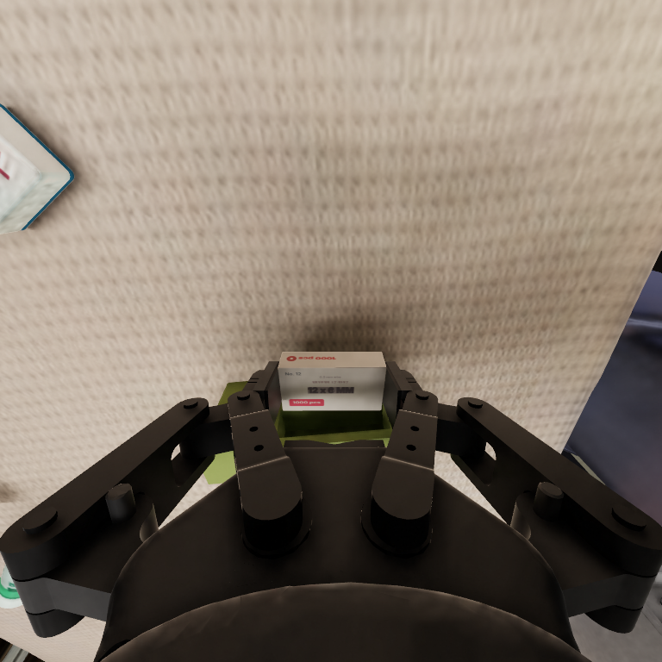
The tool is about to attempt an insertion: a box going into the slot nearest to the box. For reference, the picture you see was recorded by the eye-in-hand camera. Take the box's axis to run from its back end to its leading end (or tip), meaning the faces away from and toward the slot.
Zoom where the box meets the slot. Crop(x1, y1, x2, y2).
crop(260, 310, 450, 500)
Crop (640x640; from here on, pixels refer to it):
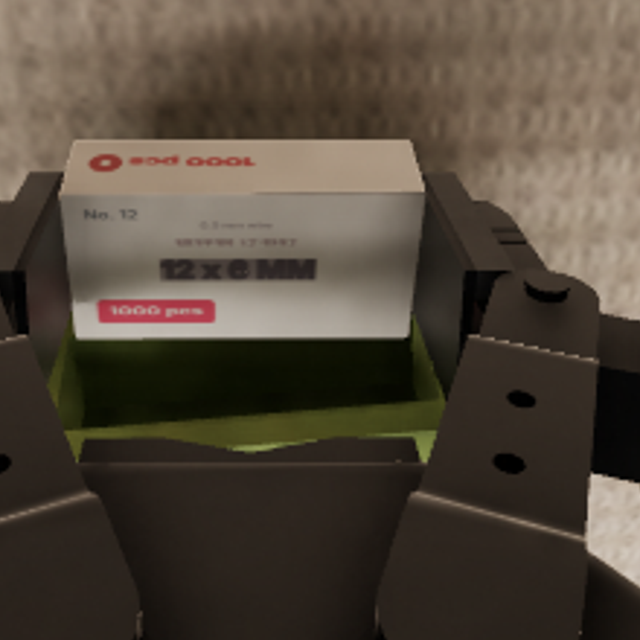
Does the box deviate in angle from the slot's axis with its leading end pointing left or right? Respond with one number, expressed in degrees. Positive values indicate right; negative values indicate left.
-4
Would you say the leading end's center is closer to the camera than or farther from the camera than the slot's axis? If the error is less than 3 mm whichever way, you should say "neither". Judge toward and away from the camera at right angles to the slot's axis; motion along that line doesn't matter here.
Farther
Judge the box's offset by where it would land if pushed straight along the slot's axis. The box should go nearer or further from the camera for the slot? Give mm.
Nearer, 10.2 mm.
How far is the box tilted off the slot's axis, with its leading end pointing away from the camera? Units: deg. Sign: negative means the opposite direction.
1
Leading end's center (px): [241, 307]
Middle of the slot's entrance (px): [244, 366]
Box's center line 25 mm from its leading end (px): [242, 190]
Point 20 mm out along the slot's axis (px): [235, 272]
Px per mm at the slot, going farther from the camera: 4.6
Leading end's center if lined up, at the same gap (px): [242, 351]
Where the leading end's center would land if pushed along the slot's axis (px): [242, 321]
